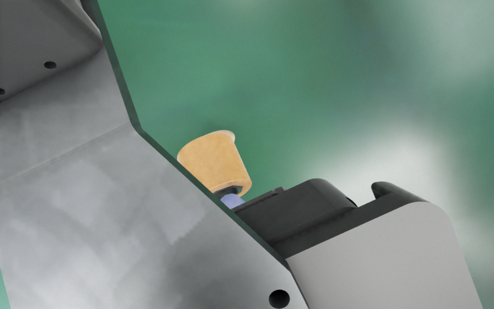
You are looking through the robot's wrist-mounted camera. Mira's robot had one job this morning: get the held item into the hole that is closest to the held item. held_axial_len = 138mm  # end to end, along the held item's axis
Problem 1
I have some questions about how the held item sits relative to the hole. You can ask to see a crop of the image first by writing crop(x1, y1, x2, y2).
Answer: crop(180, 150, 280, 250)
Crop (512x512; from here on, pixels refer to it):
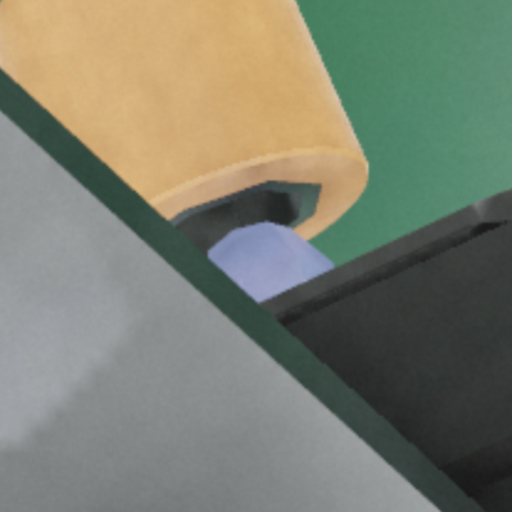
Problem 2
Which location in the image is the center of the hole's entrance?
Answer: (222, 233)
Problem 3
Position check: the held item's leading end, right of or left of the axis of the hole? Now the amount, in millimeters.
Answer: Right, 2.2 mm
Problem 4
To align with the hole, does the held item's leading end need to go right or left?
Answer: Left
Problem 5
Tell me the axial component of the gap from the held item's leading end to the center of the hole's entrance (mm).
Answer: 2.3 mm
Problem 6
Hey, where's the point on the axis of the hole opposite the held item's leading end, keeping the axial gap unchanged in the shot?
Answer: (230, 252)
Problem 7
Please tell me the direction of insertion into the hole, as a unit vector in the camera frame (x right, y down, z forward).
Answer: [-0.38, -0.83, 0.41]
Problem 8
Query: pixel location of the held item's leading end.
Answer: (250, 248)
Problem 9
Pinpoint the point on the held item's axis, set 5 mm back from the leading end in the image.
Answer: (263, 287)
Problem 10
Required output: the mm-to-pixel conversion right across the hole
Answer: 9.3
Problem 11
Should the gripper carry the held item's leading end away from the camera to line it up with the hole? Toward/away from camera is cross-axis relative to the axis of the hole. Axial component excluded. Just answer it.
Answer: No
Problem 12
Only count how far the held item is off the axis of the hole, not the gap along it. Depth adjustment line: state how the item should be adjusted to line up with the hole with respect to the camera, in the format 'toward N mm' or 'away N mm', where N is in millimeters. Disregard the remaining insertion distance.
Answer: toward 1.7 mm
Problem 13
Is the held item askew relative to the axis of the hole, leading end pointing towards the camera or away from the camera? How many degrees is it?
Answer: Away, 13.7°
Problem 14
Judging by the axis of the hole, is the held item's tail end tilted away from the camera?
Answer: No
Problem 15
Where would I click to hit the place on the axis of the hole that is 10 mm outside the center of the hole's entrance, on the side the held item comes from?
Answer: (255, 317)
